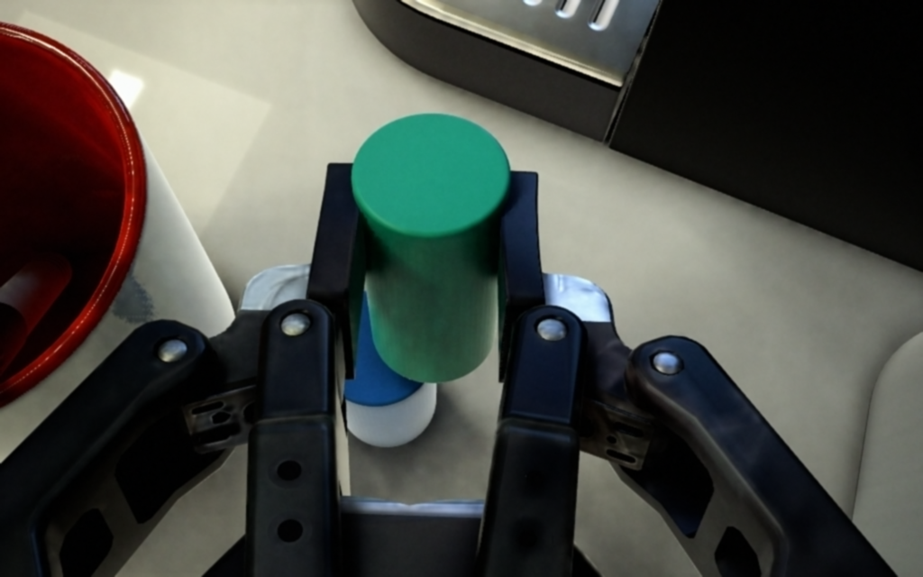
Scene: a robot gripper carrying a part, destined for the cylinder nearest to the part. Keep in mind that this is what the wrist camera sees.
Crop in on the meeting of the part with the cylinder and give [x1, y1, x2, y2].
[220, 170, 610, 560]
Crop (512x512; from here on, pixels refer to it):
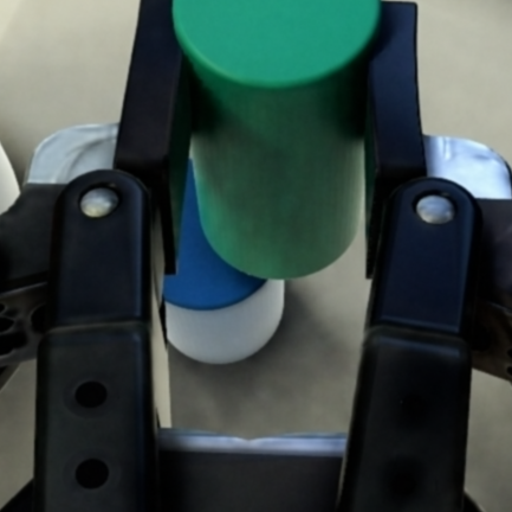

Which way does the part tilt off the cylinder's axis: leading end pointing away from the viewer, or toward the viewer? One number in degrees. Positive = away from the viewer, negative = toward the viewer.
-13

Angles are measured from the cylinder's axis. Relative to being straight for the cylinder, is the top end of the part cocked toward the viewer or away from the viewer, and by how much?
Away from the viewer, 13°

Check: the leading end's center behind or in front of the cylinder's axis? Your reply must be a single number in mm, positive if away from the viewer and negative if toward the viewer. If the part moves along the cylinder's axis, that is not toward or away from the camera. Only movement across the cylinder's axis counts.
+1
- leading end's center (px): (281, 208)
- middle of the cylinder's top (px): (204, 230)
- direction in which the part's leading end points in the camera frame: [-0.01, 0.53, 0.85]
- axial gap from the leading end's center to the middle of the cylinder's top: 6 mm
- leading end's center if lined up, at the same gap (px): (202, 221)
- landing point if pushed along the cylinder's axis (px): (281, 217)
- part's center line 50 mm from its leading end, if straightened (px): (279, 108)
